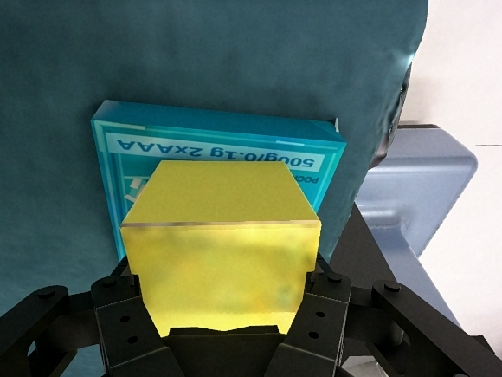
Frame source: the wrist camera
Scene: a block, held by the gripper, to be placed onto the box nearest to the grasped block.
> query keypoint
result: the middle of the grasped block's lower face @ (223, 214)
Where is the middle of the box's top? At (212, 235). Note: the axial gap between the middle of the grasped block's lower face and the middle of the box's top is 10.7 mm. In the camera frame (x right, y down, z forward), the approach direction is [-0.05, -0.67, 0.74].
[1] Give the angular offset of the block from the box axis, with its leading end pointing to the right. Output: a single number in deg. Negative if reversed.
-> 1
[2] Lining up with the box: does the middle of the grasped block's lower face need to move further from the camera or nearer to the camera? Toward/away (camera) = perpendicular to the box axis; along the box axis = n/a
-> further
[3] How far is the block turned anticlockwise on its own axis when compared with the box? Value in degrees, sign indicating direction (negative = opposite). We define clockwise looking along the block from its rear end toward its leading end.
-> 6
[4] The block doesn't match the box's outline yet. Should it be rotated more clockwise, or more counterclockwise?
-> It should be rotated more clockwise.
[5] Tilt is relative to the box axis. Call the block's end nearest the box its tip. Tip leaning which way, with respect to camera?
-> Away from the camera.
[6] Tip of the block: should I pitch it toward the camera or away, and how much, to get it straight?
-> Toward, 15°
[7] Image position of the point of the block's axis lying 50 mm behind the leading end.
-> (223, 264)
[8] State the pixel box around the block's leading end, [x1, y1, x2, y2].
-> [159, 159, 284, 260]
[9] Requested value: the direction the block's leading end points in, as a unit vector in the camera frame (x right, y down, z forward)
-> [-0.04, -0.46, 0.89]
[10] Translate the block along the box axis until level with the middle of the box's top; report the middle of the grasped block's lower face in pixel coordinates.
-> (222, 202)
